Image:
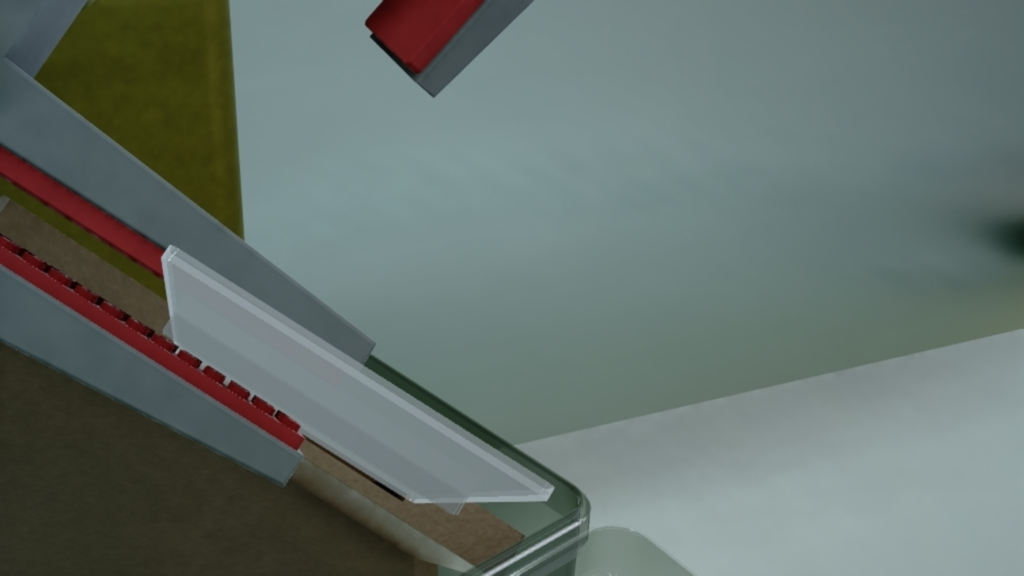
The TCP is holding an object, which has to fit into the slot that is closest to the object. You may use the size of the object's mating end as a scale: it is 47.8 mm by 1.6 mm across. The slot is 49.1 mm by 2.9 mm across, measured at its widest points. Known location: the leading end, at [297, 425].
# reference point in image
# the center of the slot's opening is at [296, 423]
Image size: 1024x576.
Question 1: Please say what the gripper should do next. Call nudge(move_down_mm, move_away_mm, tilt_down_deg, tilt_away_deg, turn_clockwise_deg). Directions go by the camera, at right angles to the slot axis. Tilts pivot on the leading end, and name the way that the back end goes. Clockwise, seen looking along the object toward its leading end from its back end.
nudge(-0.3, 2.3, 3, 13, -1)

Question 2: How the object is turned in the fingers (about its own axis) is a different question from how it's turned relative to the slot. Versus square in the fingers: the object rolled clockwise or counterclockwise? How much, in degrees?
0 degrees

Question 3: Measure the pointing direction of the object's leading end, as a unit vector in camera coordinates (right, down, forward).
[-0.19, 0.13, 0.97]
